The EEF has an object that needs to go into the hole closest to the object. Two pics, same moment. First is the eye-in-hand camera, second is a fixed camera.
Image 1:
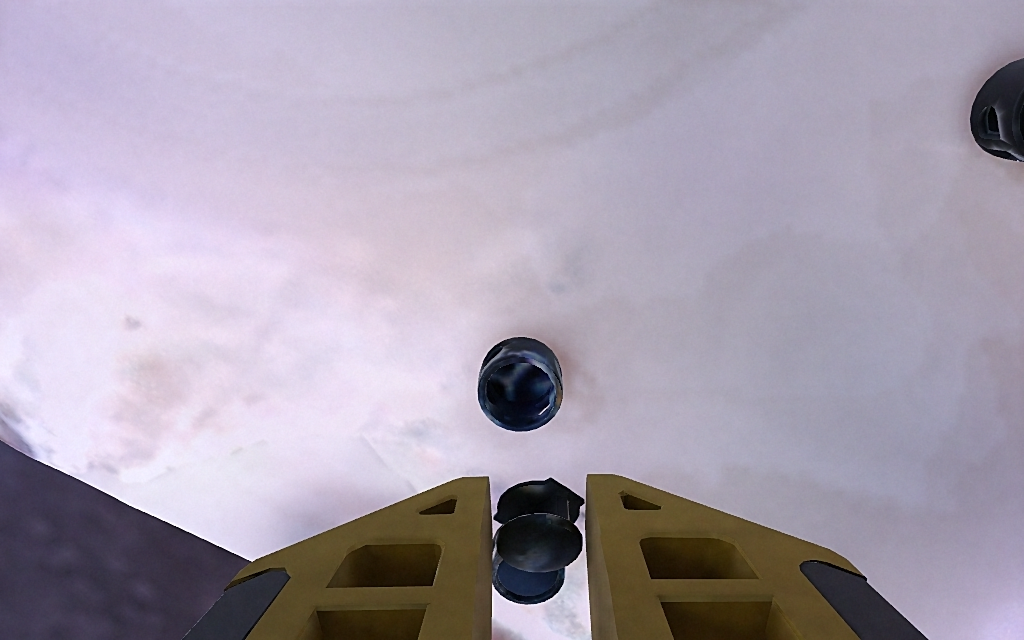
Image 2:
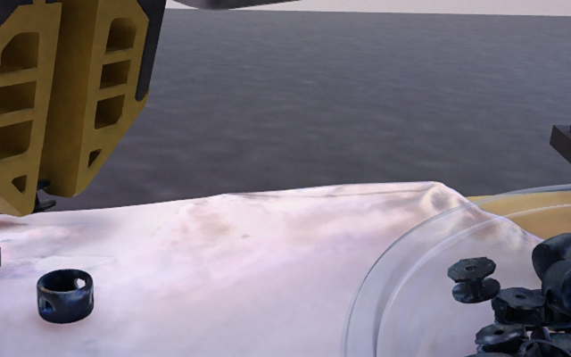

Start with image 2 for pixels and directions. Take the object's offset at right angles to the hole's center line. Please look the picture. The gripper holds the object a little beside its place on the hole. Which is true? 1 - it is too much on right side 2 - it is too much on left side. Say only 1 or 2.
2
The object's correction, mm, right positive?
8 mm
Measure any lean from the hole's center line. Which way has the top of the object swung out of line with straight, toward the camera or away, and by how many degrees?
Away from the camera, 12°
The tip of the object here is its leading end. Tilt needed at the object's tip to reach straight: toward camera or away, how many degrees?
Away, 12°
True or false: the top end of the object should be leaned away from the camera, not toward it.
False
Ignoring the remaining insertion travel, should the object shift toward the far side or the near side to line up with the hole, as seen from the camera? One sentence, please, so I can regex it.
It should shift toward the near side.
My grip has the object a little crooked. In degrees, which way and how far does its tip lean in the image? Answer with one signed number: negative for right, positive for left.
-10°
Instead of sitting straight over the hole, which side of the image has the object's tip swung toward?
Right
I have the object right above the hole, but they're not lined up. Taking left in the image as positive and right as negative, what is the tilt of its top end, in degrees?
10°
